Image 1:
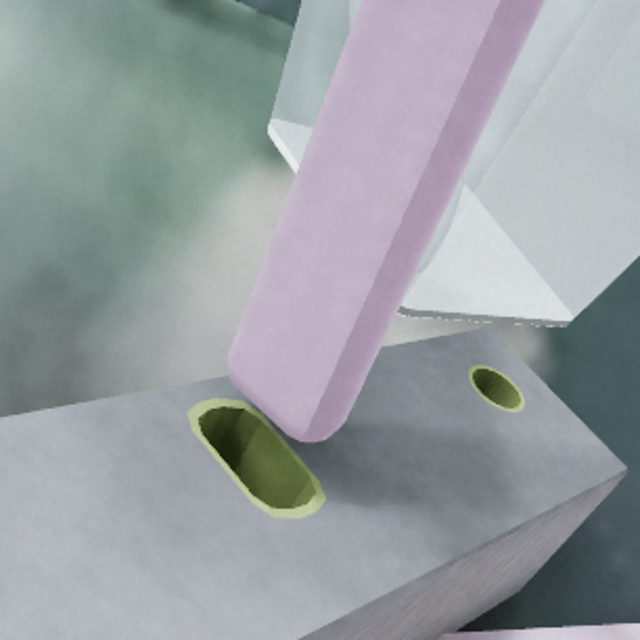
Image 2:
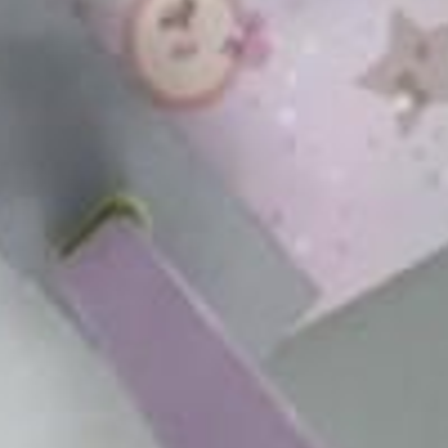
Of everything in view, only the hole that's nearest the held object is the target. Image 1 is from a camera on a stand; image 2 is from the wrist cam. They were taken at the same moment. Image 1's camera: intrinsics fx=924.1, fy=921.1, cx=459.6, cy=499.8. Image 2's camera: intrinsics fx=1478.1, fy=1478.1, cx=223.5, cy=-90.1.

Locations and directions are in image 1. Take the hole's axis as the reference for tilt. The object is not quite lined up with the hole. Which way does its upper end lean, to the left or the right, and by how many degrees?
To the left, 5.7°

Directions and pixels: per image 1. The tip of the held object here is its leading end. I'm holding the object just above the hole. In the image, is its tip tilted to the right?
Yes

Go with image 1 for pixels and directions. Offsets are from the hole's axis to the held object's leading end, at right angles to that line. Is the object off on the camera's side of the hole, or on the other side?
the other side

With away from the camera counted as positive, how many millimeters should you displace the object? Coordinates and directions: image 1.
-2.7 mm

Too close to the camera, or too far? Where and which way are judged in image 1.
Too far.

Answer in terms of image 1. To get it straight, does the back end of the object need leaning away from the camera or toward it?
Toward the camera
